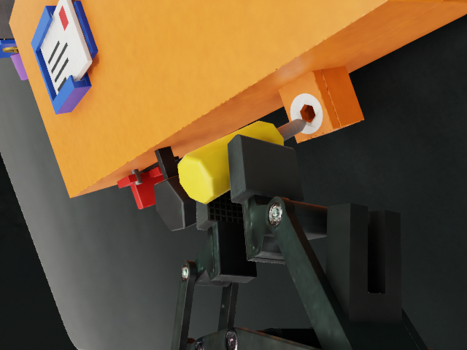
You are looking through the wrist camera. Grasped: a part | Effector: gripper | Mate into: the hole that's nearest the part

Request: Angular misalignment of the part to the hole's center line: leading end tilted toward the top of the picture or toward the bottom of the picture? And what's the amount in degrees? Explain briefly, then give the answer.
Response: Leading end at [304, 122]
50 mm back along its center line: [208, 172]
If it were straight, that would be at [194, 152]
The difference has a component of 22.8 px toward the bottom of the picture
At about 3.49 px/mm, that's 22.8 / 3.49 = 6.5 mm
Its tail end leans asin(6.5 / 50) = 7° that way, so its leading end points toward the top of the picture
So: 7 degrees up

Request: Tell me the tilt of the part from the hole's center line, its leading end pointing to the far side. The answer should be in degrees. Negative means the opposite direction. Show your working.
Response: If it were straight, the part would be seen about 40° from end-on
It's seen about 37° from end-on
Its tail end leans 40 - 37 = 3° to the near side, so its leading end points to the far side
So: 3
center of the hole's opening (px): [305, 114]
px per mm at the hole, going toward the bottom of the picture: 2.7
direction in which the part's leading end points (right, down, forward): [0.66, -0.37, 0.65]
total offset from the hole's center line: 2.7 mm
